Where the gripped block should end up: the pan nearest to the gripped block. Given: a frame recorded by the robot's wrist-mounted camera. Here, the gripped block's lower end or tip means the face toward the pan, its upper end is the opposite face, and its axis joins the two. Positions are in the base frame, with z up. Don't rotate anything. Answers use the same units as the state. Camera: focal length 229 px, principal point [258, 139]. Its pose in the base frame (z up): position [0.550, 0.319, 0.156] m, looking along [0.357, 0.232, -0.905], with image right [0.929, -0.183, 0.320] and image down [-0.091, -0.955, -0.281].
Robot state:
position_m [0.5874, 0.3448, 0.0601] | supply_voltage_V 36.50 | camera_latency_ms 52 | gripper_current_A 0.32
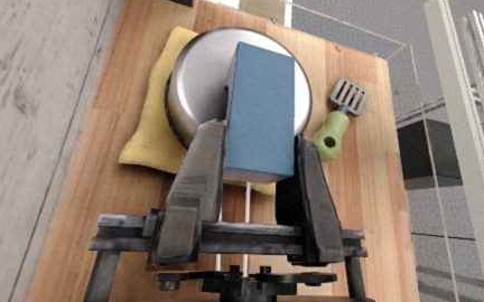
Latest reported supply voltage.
36.50 V
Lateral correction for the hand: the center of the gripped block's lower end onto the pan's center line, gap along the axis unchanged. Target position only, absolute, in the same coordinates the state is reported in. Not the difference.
[0.5955, 0.3722, 0.0601]
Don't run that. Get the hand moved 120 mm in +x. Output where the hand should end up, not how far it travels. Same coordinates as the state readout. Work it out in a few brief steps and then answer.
Now at [0.5874, 0.3448, 0.0601]
Move by [0.1200, 0.0000, 0.0000]
x: 0.5874 + 0.1200 = 0.7074
y: 0.3448 + 0.0000 = 0.3448
z: 0.0601 + 0.0000 = 0.0601
Answer: [0.7074, 0.3448, 0.0601]
